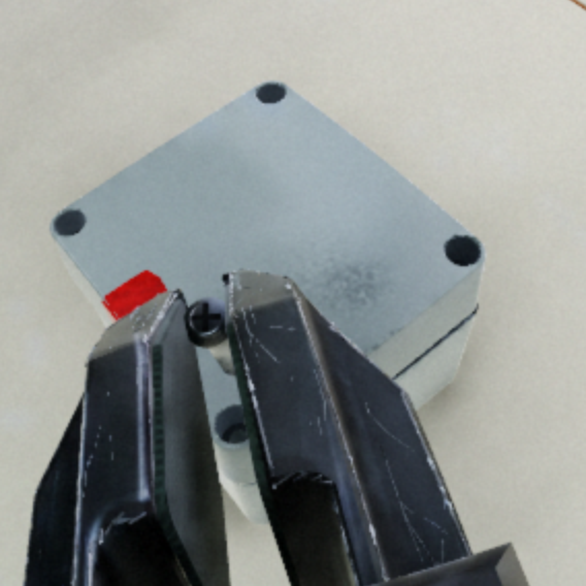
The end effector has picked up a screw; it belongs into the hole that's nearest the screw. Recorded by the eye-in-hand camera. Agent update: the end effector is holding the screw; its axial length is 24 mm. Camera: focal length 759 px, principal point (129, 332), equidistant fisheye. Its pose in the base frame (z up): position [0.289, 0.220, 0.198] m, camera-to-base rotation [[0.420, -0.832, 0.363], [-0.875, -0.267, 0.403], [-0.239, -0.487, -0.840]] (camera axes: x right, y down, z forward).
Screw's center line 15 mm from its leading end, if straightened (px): (223, 320)

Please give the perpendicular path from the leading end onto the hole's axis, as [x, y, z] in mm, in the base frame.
[-0.8, 3.0, 0.0]

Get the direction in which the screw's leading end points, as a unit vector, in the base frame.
[0.19, 0.02, -0.98]

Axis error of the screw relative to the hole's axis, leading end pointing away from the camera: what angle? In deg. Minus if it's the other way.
9

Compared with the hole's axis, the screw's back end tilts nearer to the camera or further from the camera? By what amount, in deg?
9° nearer

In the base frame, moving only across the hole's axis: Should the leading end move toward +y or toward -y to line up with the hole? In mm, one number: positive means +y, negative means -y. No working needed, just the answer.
3.0

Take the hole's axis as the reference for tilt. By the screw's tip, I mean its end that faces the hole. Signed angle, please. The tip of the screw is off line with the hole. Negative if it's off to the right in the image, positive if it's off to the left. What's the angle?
-6°

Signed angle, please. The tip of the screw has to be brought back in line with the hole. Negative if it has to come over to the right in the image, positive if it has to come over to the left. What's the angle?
6°
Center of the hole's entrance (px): (235, 423)
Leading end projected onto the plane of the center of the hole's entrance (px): (250, 424)
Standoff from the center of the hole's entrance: 25.7 mm
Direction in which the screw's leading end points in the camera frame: [0.30, 0.32, 0.90]

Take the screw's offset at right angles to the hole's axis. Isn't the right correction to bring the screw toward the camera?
No

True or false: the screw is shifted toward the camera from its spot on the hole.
True
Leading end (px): (235, 365)
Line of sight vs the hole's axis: 23°
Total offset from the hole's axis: 3.1 mm
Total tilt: 11°
